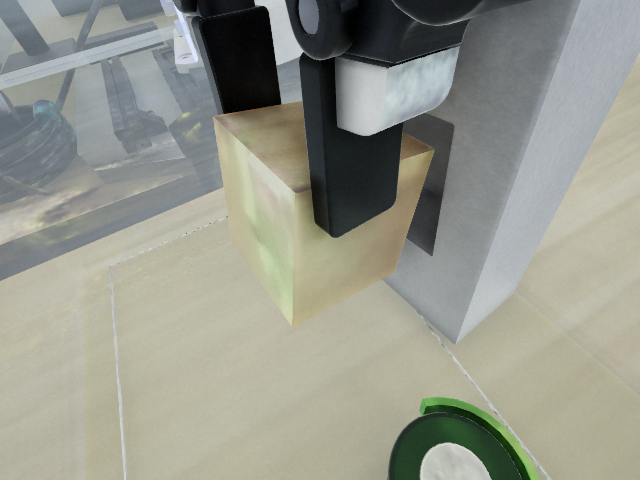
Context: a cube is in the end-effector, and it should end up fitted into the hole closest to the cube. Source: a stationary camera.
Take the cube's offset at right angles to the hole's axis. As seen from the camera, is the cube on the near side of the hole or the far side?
far

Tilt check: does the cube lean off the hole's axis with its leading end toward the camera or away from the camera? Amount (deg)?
away, 10°

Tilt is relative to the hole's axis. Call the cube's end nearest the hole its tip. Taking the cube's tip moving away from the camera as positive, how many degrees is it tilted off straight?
10°

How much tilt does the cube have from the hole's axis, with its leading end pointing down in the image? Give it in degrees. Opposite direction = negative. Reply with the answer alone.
+9

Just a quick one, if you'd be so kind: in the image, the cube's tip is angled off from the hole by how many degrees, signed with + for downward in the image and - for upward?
+9°

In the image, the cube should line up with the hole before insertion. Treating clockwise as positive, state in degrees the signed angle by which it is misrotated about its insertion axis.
+3°

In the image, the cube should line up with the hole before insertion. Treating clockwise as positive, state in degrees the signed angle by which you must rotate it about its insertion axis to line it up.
-3°

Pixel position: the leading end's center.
(365, 186)

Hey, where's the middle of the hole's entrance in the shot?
(386, 170)

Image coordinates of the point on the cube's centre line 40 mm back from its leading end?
(271, 219)

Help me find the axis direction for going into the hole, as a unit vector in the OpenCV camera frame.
[0.81, -0.50, 0.30]

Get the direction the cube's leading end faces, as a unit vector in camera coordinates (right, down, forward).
[0.82, -0.34, 0.46]

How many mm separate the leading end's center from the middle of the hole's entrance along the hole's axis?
6 mm

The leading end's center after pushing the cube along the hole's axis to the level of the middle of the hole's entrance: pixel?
(377, 179)
